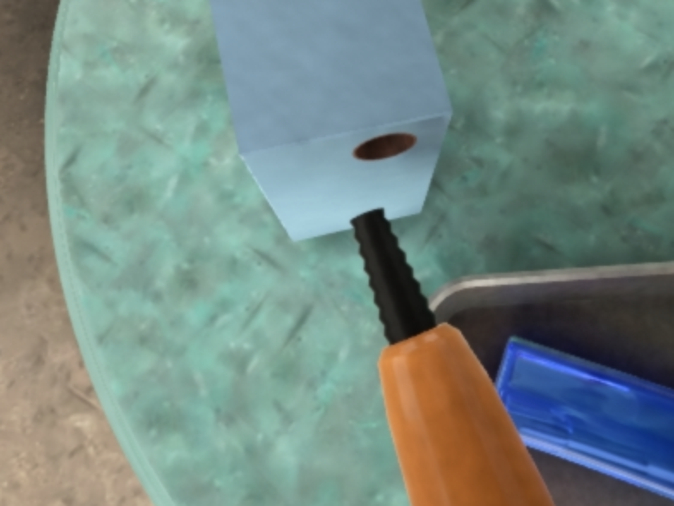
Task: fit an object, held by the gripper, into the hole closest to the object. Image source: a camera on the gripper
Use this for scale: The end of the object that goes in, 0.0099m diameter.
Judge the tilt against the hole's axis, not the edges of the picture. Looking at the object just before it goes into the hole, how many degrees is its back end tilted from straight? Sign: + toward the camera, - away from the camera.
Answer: -4°
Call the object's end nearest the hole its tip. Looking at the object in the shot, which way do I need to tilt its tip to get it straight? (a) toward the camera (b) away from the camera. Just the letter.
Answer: b
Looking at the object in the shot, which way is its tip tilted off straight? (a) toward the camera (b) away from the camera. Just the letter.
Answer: a
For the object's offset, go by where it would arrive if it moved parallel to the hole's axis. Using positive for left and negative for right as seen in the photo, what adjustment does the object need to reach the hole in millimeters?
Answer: -6.3 mm
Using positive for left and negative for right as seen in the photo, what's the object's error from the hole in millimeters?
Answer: +6.3 mm
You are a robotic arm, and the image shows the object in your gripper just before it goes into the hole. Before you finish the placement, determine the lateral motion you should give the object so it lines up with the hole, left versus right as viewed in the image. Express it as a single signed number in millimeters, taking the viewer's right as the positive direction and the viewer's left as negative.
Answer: +6.3 mm
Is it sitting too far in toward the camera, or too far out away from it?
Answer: Too far in toward the camera
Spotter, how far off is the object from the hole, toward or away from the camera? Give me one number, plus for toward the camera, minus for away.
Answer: +2.0 mm
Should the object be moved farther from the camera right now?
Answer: Yes
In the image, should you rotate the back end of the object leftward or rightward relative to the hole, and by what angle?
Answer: Leftward, 7°
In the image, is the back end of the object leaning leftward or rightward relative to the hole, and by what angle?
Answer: Rightward, 7°
